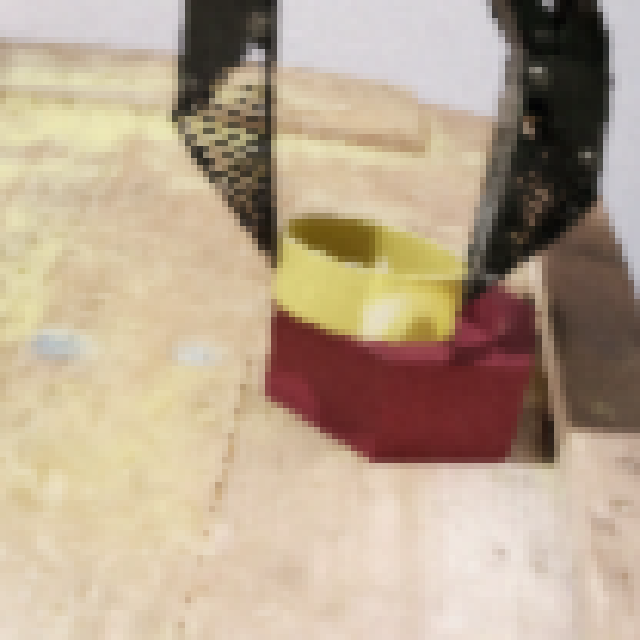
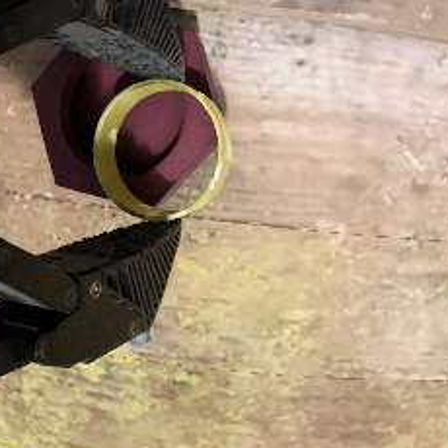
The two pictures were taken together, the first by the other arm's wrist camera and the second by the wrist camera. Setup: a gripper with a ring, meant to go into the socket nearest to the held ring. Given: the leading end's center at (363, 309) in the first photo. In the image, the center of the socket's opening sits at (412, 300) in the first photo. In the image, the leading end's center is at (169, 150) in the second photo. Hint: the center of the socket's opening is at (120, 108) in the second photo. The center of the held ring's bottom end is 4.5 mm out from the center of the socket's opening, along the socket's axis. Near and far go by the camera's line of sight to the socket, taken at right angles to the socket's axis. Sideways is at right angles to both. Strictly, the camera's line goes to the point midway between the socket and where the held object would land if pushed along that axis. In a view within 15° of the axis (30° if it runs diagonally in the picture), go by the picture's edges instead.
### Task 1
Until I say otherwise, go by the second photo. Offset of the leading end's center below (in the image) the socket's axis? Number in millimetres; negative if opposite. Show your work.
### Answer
Leading end at (169, 150), socket at (120, 108)
Gap along the axis ≈ 4.5 mm
Pushed straight in, it lands at (171, 150)
Its miss has a component of 42.4 px toward the bottom of the picture
Scale that way ≈ 2.45 px/mm
Offset = 42.4 / 2.45 = 17.3 mm
Final answer: 17.3
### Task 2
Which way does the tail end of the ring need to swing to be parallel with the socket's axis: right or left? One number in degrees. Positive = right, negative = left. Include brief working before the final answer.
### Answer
Leading end at (169, 150)
20 mm back along its center line: (155, 149)
If it were straight, that would be at (159, 150)
The difference has a component of 4.0 px left
At about 2.66 px/mm, that's 4.0 / 2.66 = 1.5 mm
Its tail end leans asin(1.5 / 20) = 4° that way, so its leading end points right
Final answer: 4
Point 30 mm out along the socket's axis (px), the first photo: (428, 212)
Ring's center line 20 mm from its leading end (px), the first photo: (374, 246)
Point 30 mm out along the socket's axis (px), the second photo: (98, 102)
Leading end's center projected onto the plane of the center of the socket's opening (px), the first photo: (361, 322)
